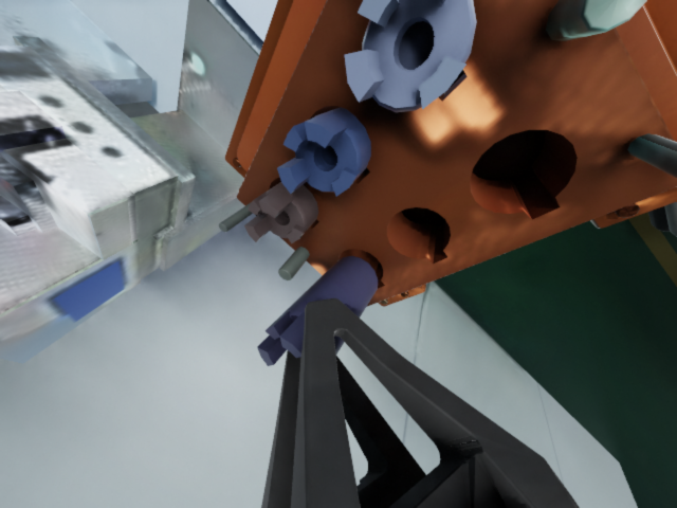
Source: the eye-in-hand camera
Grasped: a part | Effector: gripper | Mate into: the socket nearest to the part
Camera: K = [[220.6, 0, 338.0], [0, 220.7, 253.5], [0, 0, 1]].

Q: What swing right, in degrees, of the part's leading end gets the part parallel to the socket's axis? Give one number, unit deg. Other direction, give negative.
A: -9
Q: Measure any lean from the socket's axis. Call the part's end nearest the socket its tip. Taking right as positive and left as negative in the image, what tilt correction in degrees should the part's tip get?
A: -9°
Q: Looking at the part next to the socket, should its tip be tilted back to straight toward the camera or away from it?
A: Its tip should be tilted back toward the camera.
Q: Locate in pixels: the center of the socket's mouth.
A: (362, 270)
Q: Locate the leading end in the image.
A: (355, 276)
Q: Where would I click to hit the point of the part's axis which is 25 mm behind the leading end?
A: (334, 302)
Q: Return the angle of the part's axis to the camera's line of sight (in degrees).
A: 42
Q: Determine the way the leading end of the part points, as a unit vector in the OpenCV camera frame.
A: [0.48, -0.44, 0.76]
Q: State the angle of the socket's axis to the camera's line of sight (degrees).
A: 46
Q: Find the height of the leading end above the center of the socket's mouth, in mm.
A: 8
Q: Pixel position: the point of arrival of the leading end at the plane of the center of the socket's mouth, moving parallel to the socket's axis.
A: (359, 268)
